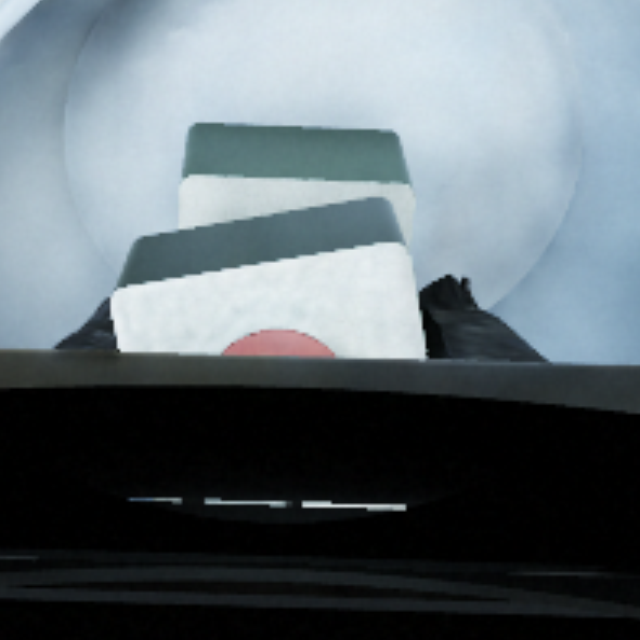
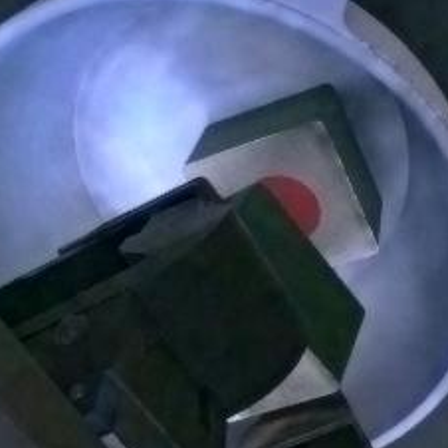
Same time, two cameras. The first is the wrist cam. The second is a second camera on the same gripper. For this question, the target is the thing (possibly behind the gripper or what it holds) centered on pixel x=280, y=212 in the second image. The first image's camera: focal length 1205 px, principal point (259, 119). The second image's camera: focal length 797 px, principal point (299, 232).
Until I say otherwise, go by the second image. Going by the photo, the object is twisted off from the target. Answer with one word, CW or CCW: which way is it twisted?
CCW
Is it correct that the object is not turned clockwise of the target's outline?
Yes
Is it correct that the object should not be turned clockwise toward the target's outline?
No
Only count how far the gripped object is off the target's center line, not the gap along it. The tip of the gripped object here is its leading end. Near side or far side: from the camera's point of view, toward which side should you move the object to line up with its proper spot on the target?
Near side
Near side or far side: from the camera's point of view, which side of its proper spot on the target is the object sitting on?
Far side
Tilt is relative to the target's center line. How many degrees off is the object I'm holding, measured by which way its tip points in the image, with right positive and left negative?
7°
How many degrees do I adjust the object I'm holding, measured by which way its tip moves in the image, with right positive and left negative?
-7°
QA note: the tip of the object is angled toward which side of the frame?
Right
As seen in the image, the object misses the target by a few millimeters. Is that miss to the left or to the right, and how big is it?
To the left, 1.2 mm
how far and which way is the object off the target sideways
1.2 mm left
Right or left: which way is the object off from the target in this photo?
It's off to the left.
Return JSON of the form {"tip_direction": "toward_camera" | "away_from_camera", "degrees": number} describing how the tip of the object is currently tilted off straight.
{"tip_direction": "toward_camera", "degrees": 8}
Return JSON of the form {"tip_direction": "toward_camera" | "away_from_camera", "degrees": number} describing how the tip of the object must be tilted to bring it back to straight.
{"tip_direction": "away_from_camera", "degrees": 8}
